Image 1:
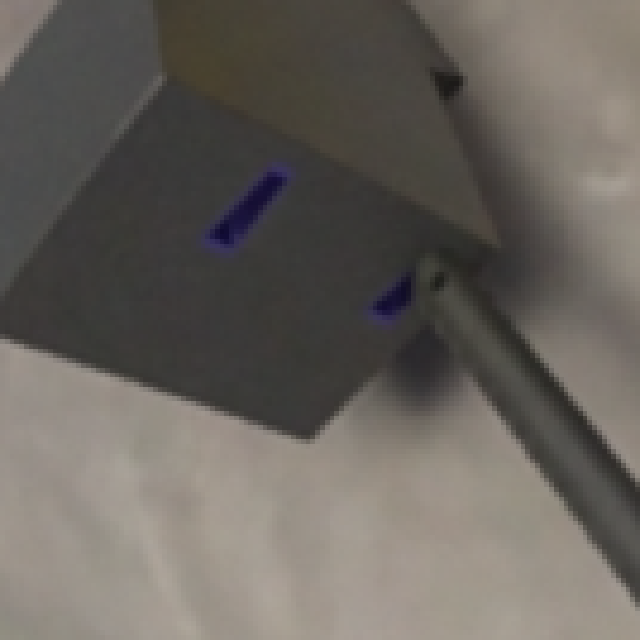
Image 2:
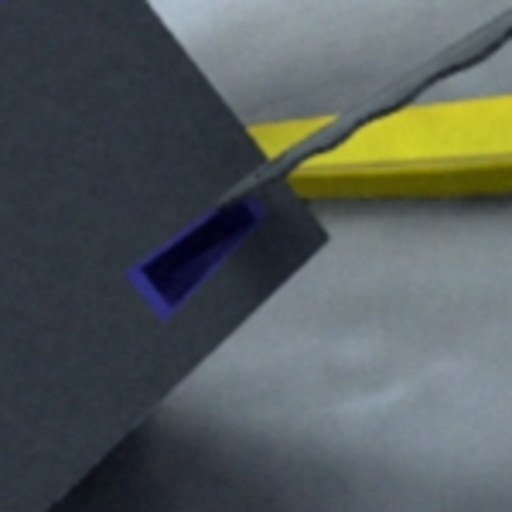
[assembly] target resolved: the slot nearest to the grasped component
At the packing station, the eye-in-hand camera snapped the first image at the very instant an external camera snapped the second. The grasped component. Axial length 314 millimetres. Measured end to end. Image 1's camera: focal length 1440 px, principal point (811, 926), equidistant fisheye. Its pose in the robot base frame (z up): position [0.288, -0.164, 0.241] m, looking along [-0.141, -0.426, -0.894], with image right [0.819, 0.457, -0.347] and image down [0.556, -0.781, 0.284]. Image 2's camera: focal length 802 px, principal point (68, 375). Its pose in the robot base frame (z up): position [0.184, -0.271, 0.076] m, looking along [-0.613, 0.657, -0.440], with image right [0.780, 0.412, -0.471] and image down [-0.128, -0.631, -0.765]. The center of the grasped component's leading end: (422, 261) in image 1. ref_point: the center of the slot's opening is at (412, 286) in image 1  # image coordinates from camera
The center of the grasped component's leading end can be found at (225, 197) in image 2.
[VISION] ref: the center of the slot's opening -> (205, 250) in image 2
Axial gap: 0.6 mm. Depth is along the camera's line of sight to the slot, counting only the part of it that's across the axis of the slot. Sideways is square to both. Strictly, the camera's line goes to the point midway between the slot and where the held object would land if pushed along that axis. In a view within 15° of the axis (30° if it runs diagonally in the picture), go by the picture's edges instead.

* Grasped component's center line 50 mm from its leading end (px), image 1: (563, 444)
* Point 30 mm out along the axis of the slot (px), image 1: (456, 412)
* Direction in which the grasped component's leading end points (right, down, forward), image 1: [-0.55, -0.78, 0.31]
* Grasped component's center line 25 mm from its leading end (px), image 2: (436, 67)
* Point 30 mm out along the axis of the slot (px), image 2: (417, 120)
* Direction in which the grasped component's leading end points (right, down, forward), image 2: [-0.48, 0.21, 0.85]
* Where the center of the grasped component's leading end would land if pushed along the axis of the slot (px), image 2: (222, 199)
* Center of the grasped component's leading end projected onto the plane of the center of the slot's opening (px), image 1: (421, 258)
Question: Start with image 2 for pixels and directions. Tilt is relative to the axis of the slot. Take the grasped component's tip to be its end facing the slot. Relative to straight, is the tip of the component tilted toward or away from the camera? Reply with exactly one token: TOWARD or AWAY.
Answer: TOWARD
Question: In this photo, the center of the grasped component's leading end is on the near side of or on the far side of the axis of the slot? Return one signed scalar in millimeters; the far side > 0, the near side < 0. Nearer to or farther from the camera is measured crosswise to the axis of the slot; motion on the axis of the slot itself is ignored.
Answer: 5.0
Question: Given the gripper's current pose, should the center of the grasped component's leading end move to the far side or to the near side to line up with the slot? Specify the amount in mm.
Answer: Near side, 5.0 mm
